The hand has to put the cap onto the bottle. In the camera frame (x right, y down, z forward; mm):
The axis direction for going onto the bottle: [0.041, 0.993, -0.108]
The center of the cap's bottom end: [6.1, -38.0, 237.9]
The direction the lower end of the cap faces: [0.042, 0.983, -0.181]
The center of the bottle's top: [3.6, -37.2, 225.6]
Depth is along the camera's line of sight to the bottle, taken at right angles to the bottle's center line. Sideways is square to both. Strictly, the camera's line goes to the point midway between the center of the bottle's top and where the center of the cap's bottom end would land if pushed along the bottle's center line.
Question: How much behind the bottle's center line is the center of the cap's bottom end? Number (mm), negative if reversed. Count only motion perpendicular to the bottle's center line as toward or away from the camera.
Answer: 12.1
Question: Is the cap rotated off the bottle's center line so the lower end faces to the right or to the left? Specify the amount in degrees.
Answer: right, 0.2°
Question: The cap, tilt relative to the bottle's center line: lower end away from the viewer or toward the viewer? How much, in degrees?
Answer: toward, 4.2°
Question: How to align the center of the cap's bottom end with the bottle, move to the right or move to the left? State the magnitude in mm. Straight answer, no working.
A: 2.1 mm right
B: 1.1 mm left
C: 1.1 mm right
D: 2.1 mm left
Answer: D
